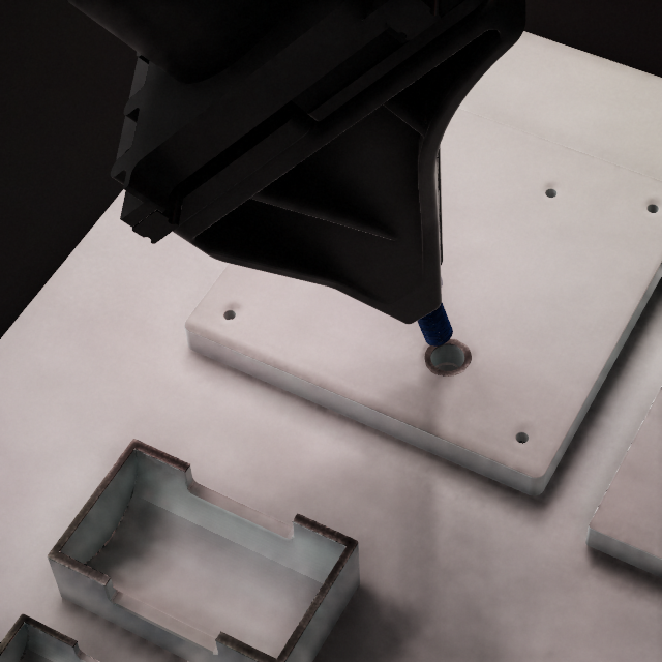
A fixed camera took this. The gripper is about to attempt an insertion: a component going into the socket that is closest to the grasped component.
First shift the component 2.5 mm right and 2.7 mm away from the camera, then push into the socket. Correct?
No. That move goes the wrong way. Tilt the component's top 15° right and 3° toward the camera, pivoting on its lower end. Move the component 2.5 mm right and 2.7 mm toward the camera. Then guide it straight in.
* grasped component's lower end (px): (439, 335)
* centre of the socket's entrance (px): (447, 357)
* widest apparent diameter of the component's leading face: 30 px
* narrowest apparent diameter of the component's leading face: 22 px
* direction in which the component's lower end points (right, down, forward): [0.30, 0.62, 0.72]
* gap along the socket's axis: 6.5 mm
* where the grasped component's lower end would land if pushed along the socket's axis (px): (438, 349)
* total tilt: 16°
